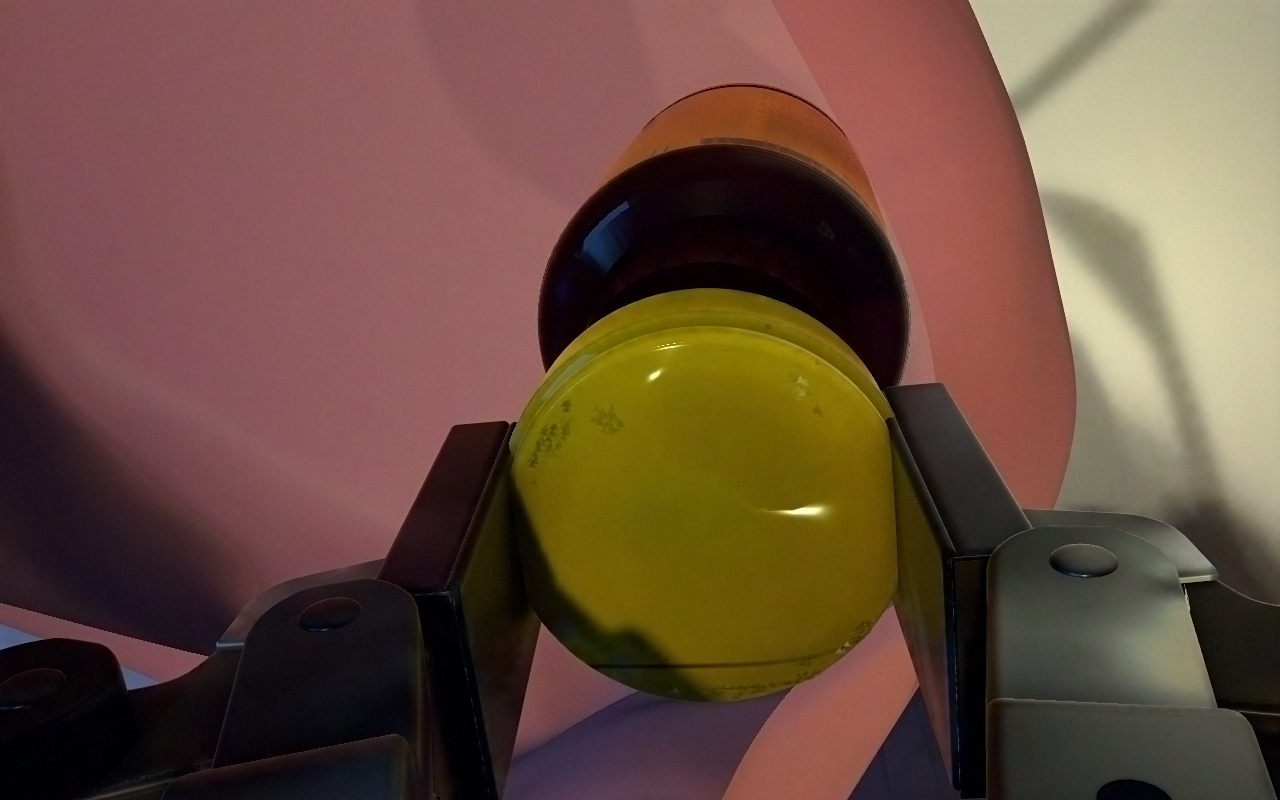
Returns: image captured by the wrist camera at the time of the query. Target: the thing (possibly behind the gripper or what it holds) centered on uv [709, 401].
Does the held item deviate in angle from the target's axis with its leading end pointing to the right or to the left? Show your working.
Leading end at (707, 471)
10 mm back along its center line: (706, 510)
If it were straight, that would be at (701, 512)
The difference has a component of 5.1 px to the right
At about 10.16 px/mm, that's 5.1 / 10.16 = 0.5 mm
Its tail end leans asin(0.5 / 10) = 3° that way, so its leading end points to the left
Answer: left
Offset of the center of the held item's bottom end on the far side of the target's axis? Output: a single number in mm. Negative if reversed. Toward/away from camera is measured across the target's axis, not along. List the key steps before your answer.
Leading end at (707, 471), target at (709, 401)
Gap along the axis ≈ 7.6 mm
Pushed straight on, it lands at (711, 444)
Its miss has a component of 42.1 px further from the camera
Scale that way ≈ 8.32 px/mm
Offset = 42.1 / 8.32 = 5.1 mm
Answer: 5.1
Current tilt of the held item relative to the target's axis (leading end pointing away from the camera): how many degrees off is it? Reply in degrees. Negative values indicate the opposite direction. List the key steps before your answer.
If it were straight, the held item would be seen about 24° from end-on
It's seen about 23° from end-on
Its tail end leans 24 - 23 = 1° nearer to the camera, so its leading end points further from the camera
Answer: 1
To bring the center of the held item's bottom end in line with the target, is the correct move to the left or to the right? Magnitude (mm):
left, 0.9 mm
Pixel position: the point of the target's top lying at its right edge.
(853, 423)
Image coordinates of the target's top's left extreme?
(567, 379)
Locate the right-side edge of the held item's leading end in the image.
(894, 497)
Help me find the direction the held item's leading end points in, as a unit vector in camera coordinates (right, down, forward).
[0.06, -0.33, 0.94]
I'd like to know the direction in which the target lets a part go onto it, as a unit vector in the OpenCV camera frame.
[0.11, -0.35, 0.93]
